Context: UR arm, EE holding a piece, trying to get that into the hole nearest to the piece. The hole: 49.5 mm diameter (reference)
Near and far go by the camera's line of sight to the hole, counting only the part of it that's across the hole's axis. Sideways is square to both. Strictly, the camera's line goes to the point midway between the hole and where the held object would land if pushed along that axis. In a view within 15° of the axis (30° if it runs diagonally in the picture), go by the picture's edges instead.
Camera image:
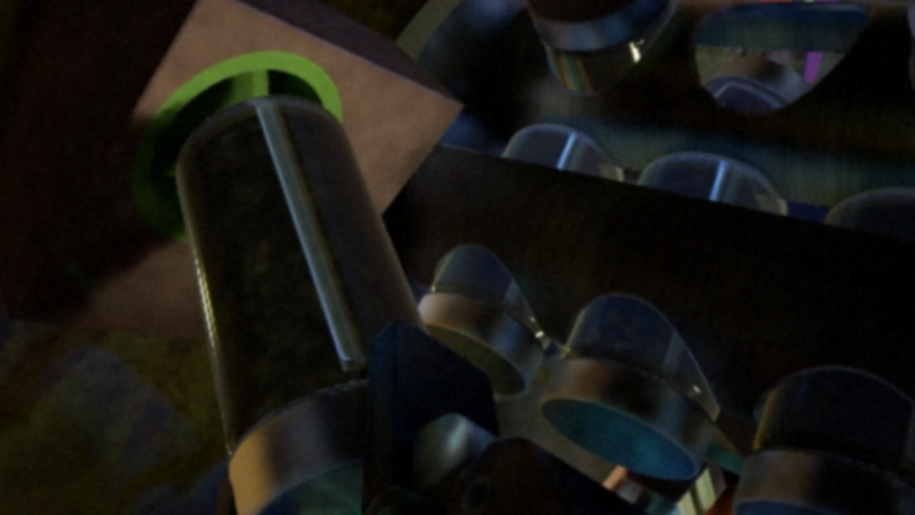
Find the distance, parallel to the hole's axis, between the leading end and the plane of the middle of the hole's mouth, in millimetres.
7.0 mm

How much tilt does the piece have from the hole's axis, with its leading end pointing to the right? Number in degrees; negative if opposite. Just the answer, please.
+14.7

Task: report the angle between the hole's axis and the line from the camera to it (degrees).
45.7

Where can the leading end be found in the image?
(261, 158)

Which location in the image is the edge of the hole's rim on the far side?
(279, 203)

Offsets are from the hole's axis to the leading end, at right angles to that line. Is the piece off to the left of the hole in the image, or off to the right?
It's off to the right.

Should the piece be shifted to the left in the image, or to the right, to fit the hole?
It should be shifted to the left.

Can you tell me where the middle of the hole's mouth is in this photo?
(241, 154)

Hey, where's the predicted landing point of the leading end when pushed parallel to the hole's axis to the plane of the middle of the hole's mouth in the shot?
(249, 142)
